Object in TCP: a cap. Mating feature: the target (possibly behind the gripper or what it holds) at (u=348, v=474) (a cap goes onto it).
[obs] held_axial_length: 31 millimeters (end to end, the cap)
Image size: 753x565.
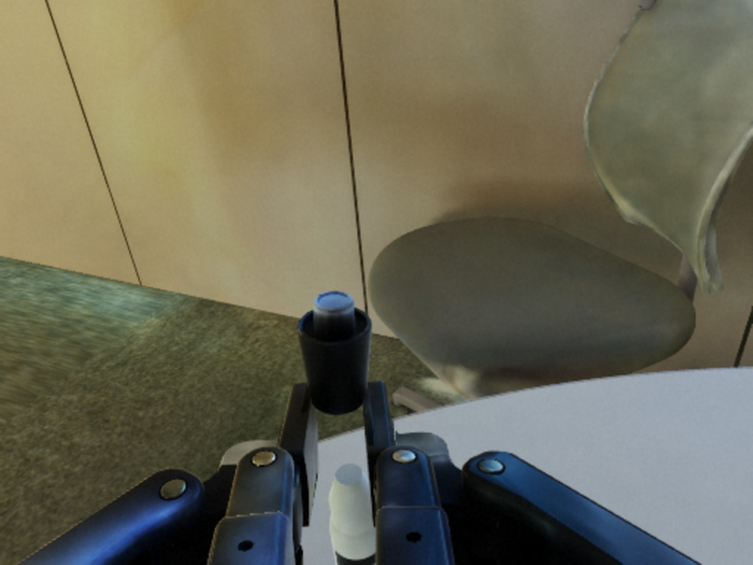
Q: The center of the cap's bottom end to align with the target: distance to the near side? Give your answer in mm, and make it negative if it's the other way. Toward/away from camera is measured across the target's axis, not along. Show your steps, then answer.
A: Bottom at [338, 396], target at [348, 474]
Gap along the axis ≈ 28.7 mm
Pushed straight on, it lands at [349, 469]
Its miss has a component of 4.9 px to the far side
Scale that way ≈ 2.64 px/mm
Offset = 4.9 / 2.64 = 1.9 mm
Final answer: 1.9
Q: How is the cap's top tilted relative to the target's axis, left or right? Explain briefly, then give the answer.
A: Bottom at [338, 396]
30 mm back along its center line: [333, 301]
If it were straight, that would be at [324, 304]
The difference has a component of 9.1 px right
At about 4.04 px/mm, that's 9.1 / 4.04 = 2.3 mm
Its top leans asin(2.3 / 30) = 4° that way, so its bottom points left
Final answer: right
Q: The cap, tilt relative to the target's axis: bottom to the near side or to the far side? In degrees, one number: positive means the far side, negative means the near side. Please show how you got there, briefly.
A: If it were straight, the cap would be seen about 49° from end-on
It's seen about 51° from end-on
Its top leans 51 - 49 = 2° to the far side, so its bottom points to the near side
Final answer: -2
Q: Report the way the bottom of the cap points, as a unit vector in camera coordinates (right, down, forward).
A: [0.01, 0.88, 0.47]
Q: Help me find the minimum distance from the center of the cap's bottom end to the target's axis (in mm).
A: 1.9
